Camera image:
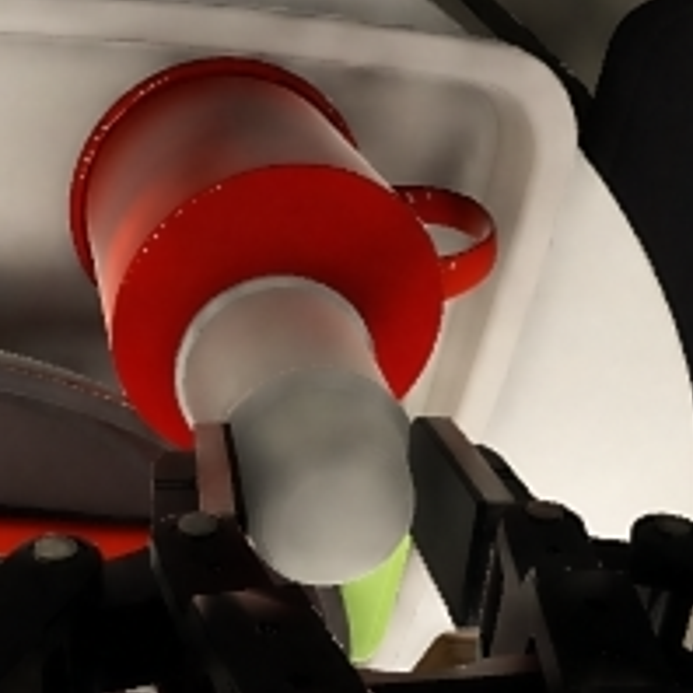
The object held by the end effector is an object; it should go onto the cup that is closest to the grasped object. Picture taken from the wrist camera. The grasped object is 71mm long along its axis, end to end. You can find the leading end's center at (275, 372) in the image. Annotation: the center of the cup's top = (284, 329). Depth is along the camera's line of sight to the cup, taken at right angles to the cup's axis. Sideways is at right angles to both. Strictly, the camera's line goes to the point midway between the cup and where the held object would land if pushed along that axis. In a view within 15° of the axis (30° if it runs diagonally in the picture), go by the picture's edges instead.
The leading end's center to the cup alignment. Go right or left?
Right
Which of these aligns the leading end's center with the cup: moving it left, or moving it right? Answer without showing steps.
Right
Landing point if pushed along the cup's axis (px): (269, 358)
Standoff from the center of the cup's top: 6.5 mm
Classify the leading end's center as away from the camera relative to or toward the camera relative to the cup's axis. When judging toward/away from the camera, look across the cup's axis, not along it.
Away
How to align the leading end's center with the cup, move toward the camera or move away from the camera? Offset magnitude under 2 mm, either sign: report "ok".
Toward
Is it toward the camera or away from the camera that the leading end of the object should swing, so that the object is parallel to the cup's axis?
Toward
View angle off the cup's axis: 33 degrees
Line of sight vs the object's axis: 22 degrees
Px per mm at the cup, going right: 4.3
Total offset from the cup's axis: 8.2 mm
